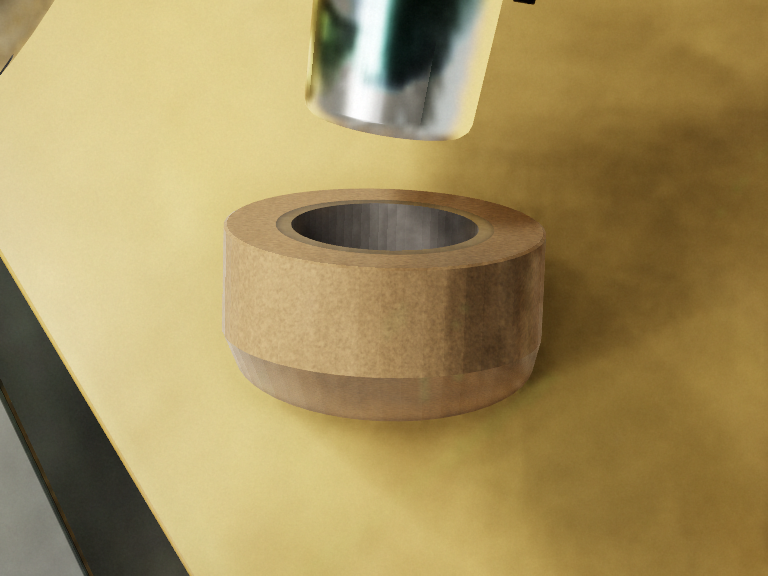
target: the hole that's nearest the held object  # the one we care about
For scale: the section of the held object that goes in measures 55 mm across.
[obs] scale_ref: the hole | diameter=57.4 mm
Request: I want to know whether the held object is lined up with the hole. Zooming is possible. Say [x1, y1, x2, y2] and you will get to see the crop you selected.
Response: [190, 0, 530, 340]
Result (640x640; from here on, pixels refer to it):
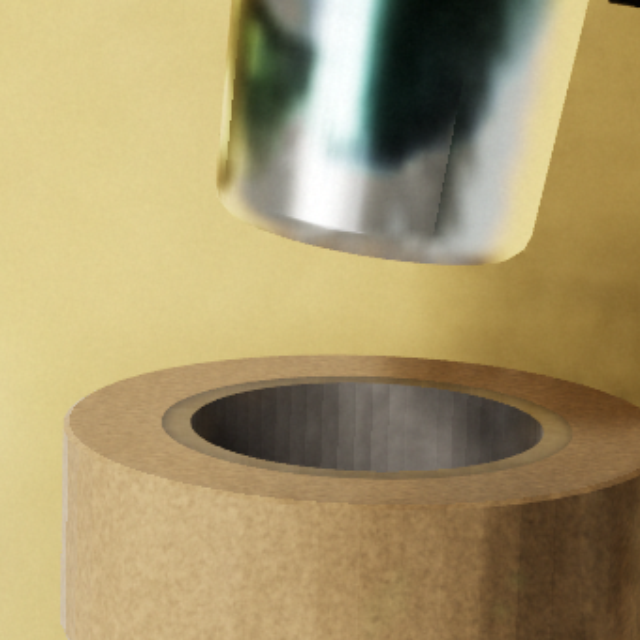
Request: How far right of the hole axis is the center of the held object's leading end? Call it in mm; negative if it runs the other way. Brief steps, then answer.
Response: Leading end at (369, 234), hole at (367, 425)
Gap along the axis ≈ 31.8 mm
Pushed straight in, it lands at (363, 425)
Its miss has a component of 3.9 px left
Scale that way ≈ 6.16 px/mm
Offset = 3.9 / 6.16 = 0.6 mm
Final answer: -0.6
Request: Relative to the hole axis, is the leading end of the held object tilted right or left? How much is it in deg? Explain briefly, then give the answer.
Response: Leading end at (369, 234)
30 mm back along its center line: (399, 51)
If it were straight, that would be at (375, 50)
The difference has a component of 24.5 px right
At about 6.27 px/mm, that's 24.5 / 6.27 = 3.9 mm
Its tail end leans asin(3.9 / 30) = 7° that way, so its leading end points left
Final answer: left, 7 degrees
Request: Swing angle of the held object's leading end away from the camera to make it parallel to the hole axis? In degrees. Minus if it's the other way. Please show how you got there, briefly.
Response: If it were straight, the held object would be seen about 78° from end-on
It's seen about 80° from end-on
Its tail end leans 80 - 78 = 2° away from the camera, so its leading end points towards the camera
Final answer: +2
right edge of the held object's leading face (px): (517, 258)
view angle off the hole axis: 76 degrees
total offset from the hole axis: 0.7 mm
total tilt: 8 degrees
